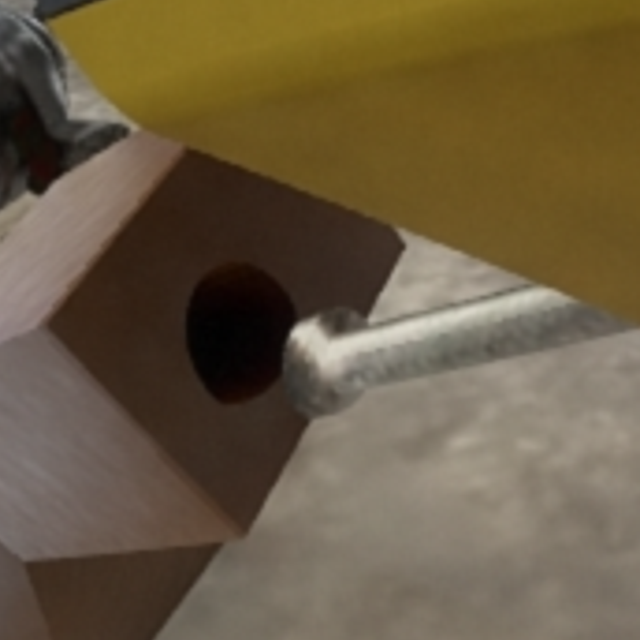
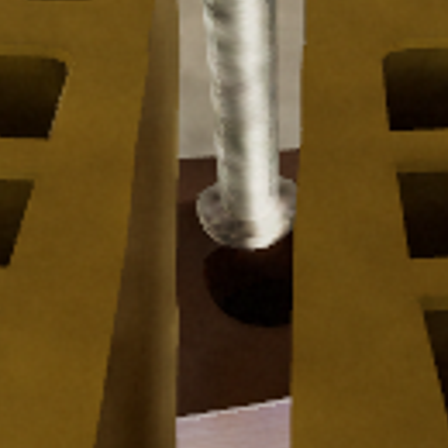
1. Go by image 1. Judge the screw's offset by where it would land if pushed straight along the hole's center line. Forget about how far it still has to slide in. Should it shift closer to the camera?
Yes
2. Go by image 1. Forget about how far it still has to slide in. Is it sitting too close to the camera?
No
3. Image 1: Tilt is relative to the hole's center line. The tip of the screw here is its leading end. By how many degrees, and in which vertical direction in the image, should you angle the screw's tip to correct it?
2.0° down
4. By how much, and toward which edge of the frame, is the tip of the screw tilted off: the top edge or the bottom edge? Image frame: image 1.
2.0° toward the top edge
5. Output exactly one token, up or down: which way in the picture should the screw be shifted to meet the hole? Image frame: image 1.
up
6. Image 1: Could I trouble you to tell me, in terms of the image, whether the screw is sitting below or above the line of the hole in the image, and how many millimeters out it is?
Below, 4.3 mm
